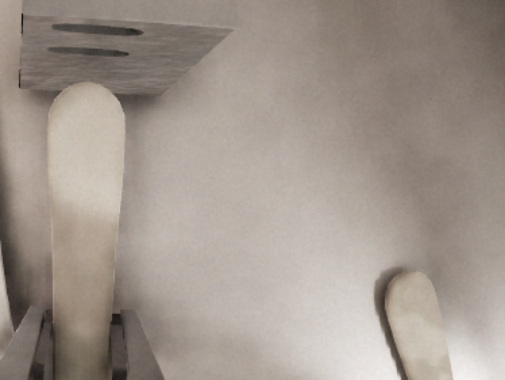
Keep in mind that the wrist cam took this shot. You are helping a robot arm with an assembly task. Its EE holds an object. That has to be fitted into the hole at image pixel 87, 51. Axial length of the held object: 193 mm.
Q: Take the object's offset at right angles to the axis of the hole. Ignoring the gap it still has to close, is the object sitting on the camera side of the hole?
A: No
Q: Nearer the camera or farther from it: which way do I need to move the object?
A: Nearer the camera.
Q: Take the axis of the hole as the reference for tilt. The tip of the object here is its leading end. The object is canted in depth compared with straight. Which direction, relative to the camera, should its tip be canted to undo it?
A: Away from the camera
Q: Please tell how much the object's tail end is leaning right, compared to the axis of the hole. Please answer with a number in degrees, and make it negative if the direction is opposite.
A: +1
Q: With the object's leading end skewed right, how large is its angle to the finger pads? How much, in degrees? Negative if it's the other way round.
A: 0
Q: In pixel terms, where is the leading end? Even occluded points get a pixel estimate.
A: (87, 82)
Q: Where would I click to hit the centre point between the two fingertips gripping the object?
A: (81, 351)
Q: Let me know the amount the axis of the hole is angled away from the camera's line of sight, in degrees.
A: 75
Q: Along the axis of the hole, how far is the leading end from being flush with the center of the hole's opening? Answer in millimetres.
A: 6.1 mm
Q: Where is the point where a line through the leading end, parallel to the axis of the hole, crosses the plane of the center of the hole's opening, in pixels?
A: (88, 58)
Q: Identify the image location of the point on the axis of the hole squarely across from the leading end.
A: (87, 76)
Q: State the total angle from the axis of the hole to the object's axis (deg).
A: 3
